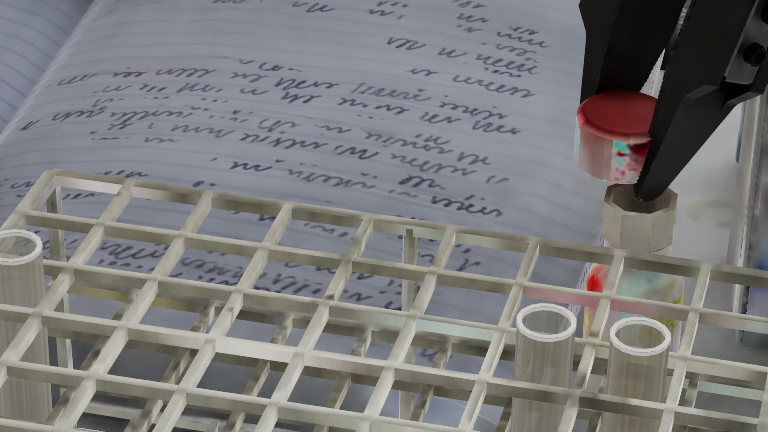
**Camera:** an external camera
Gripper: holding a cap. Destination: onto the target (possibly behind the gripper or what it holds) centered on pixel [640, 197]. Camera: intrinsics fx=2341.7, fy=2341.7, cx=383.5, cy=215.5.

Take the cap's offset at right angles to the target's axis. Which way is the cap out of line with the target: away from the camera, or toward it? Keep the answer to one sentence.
It is out of line away from the camera.
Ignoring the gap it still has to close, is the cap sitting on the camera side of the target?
No
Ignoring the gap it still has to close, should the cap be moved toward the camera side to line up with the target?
Yes
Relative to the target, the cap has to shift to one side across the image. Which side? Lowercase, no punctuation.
right
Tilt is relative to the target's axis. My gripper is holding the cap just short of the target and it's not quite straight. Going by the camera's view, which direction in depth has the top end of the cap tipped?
Toward the camera
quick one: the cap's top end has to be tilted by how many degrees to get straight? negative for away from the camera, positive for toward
-2°
